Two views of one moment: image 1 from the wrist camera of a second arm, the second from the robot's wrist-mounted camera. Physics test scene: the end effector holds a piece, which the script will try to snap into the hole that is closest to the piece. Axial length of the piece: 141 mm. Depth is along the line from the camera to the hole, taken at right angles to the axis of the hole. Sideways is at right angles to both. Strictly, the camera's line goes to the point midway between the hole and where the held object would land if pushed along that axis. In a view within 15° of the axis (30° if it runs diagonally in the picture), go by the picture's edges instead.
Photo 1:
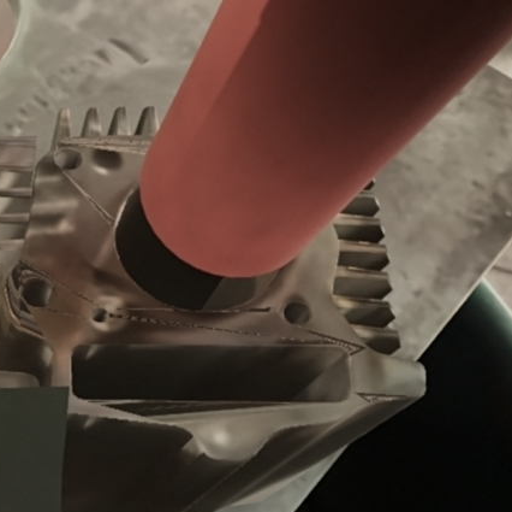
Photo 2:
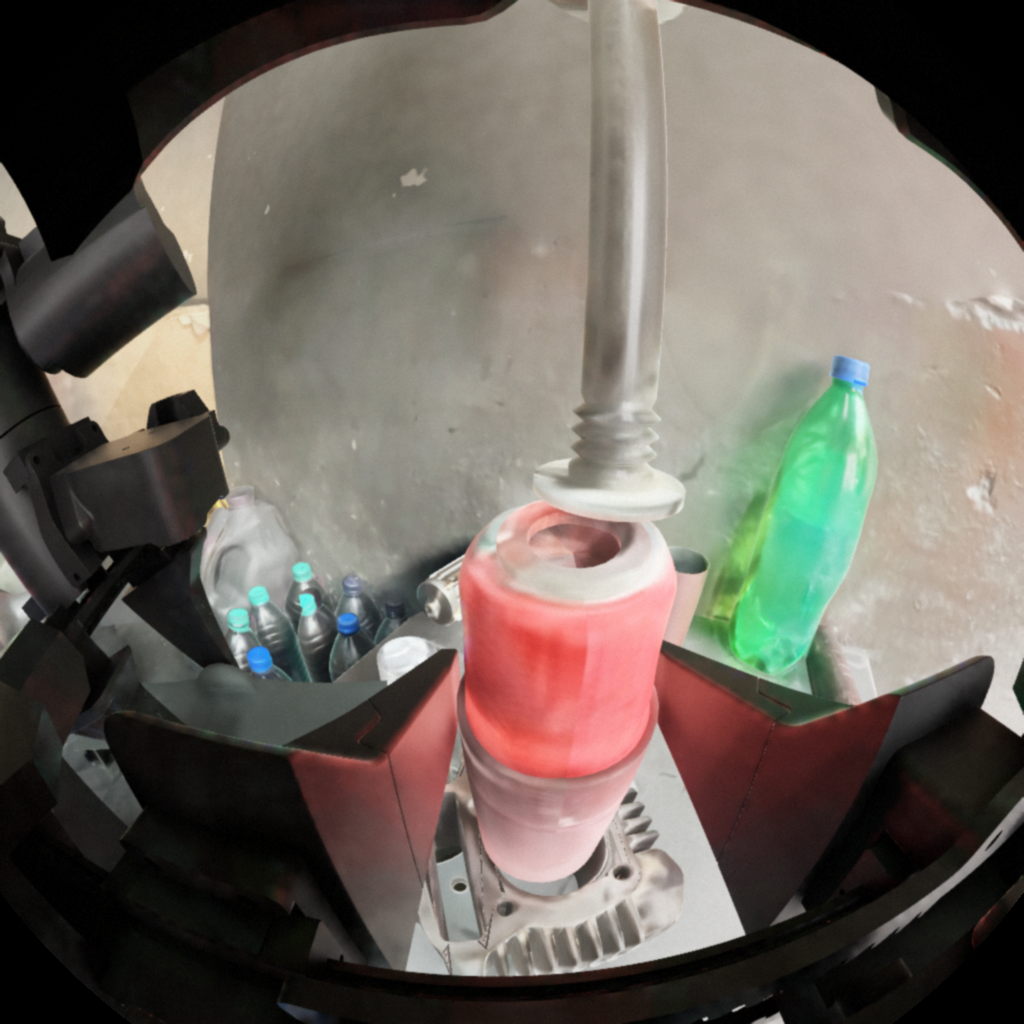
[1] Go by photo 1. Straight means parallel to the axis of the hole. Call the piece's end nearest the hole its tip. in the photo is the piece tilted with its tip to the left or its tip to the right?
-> left

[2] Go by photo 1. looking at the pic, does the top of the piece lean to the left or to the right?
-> right

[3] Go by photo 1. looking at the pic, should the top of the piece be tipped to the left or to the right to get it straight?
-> left

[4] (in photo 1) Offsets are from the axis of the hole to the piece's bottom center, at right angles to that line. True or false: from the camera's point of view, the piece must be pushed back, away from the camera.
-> True

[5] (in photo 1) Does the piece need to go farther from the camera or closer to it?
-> Farther from the camera, by 6 mm.

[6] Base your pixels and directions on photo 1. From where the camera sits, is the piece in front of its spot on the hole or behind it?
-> in front
